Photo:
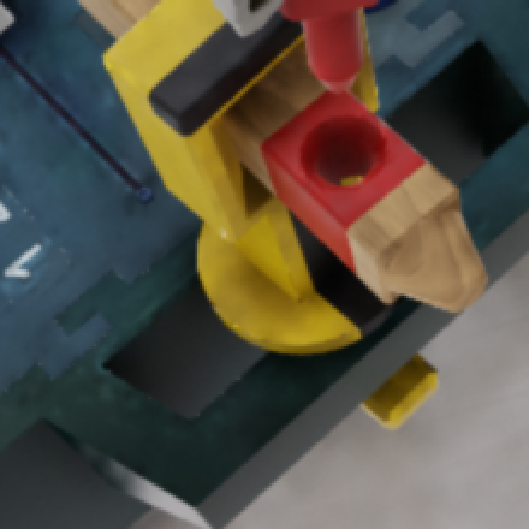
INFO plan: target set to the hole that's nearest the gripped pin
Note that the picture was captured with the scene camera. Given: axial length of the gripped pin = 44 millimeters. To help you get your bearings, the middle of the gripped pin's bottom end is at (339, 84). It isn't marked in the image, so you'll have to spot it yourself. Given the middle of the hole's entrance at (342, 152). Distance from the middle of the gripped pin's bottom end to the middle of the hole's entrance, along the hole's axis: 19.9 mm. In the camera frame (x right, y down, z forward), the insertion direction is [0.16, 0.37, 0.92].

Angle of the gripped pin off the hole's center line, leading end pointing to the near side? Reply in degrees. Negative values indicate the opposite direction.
2
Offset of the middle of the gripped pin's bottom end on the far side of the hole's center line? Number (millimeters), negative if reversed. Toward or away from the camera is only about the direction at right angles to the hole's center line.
-2.7
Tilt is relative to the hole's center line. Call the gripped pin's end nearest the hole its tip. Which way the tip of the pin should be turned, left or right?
It should be turned to the right.
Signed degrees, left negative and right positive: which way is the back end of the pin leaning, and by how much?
+3°
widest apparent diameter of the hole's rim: 78 px
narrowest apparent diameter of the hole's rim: 66 px
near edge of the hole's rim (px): (350, 185)
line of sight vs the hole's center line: 33°
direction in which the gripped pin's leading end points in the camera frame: [0.12, 0.41, 0.90]
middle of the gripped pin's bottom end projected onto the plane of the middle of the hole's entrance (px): (356, 165)
